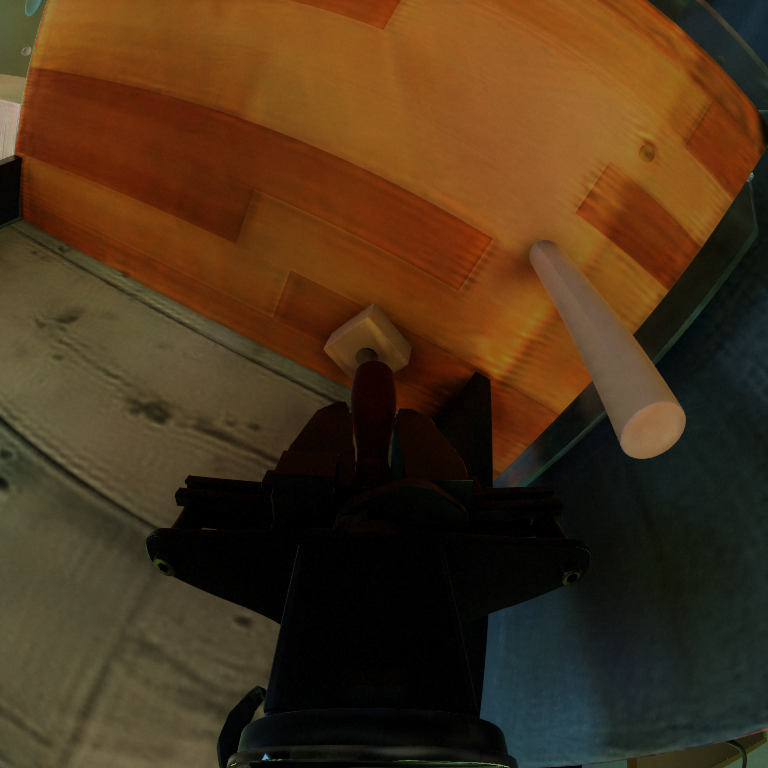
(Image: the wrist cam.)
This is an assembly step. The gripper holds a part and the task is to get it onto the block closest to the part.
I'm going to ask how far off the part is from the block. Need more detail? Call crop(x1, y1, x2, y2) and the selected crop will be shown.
crop(260, 290, 470, 500)
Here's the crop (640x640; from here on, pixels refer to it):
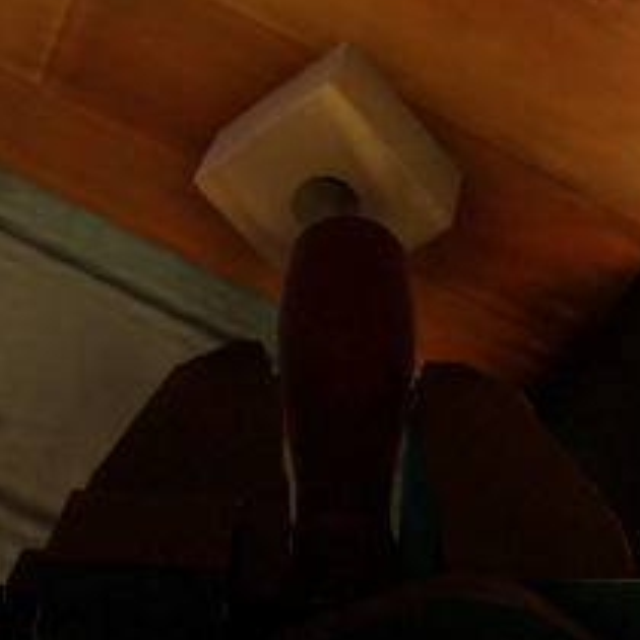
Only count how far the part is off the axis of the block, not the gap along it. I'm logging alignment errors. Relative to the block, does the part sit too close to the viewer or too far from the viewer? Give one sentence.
It sits too close to the viewer.
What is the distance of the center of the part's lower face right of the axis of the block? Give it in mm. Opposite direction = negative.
+6.7
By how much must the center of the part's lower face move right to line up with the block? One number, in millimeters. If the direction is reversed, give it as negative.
-6.7
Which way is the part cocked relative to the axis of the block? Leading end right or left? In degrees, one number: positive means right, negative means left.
-9
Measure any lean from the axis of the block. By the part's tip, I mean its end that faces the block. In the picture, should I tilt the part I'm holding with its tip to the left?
No
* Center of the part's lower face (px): (347, 264)
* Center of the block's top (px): (320, 203)
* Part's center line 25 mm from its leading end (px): (344, 379)
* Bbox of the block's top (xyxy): [188, 81, 455, 311]
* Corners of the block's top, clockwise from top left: (188, 180), (329, 81), (455, 227), (312, 311)
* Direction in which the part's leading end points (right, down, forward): [-0.01, -0.59, 0.81]
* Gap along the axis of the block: 16.2 mm
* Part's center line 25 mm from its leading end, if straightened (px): (312, 375)
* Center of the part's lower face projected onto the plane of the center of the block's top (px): (365, 205)
